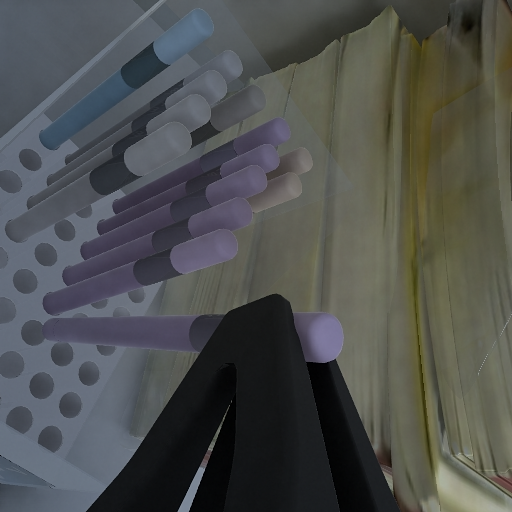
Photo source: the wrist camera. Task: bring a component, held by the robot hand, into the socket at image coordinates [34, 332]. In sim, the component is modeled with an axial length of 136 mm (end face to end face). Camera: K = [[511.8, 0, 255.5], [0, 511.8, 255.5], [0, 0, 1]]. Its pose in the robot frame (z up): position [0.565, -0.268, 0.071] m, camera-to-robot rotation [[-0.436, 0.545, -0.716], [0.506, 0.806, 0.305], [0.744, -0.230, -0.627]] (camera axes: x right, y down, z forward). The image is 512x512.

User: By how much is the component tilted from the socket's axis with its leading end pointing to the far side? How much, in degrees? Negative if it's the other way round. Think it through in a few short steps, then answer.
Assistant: If it were straight, the component would be seen about 28° from end-on
It's seen about 19° from end-on
Its rear end leans 28 - 19 = 9° to the near side, so its leading end points to the far side
Answer: 9
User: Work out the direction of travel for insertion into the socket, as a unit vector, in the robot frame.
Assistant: [0.00, 0.00, -1.00]
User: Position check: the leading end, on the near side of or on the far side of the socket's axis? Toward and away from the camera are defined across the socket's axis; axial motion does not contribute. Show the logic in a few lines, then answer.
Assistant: Leading end at x=52, y=329, socket at x=34, y=332
Gap along the axis ≈ 3.3 mm
Pushed straight in, it lands at x=48, y=330
Its miss has a component of 13.8 px to the far side
Scale that way ≈ 2.62 px/mm
Offset = 13.8 / 2.62 = 5.3 mm
Answer: Far side
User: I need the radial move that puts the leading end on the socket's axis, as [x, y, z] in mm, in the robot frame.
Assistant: [4.4, -3.0, 0.0]
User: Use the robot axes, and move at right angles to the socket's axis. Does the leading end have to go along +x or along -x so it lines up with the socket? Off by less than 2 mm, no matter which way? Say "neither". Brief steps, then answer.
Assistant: Move toward the bottom of the picture ≈ -0.8 mm, along [0.42, 0.91, 0.00]
Move to the far side ≈ -5.3 mm, along [-0.91, 0.42, 0.00]
x: -0.8 × 0.42 + -5.3 × -0.91 = 4.5 mm
Answer: +x
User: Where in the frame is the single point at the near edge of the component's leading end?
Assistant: x=40, y=332
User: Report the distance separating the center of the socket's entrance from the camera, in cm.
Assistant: 20.7 cm
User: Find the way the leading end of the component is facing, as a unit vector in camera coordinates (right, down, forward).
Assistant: [-0.65, 0.10, 0.75]
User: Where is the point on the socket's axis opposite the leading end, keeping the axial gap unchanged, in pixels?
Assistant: x=38, y=331
